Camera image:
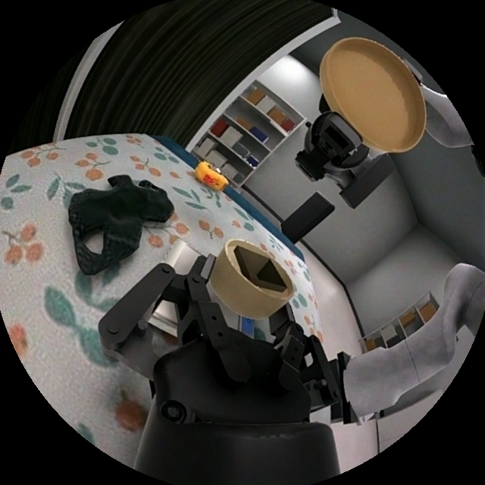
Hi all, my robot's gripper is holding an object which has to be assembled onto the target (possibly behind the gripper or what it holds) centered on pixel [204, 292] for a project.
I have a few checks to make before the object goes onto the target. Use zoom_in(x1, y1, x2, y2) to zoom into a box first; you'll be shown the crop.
zoom_in(100, 210, 310, 420)
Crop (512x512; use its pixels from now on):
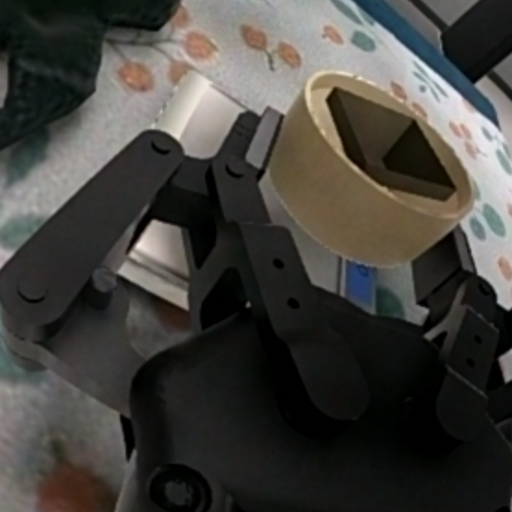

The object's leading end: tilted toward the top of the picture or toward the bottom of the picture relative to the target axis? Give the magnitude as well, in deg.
11° down

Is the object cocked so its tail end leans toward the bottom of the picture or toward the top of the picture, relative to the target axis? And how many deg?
11° up

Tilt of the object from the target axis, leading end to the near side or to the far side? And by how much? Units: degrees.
4° to the near side

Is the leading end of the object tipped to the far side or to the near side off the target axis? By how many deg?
4° to the near side
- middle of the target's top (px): (254, 202)
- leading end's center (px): (348, 193)
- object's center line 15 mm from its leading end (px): (372, 165)
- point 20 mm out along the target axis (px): (281, 179)
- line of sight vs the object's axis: 57°
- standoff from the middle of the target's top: 39.3 mm
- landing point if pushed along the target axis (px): (285, 237)
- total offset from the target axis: 19.3 mm
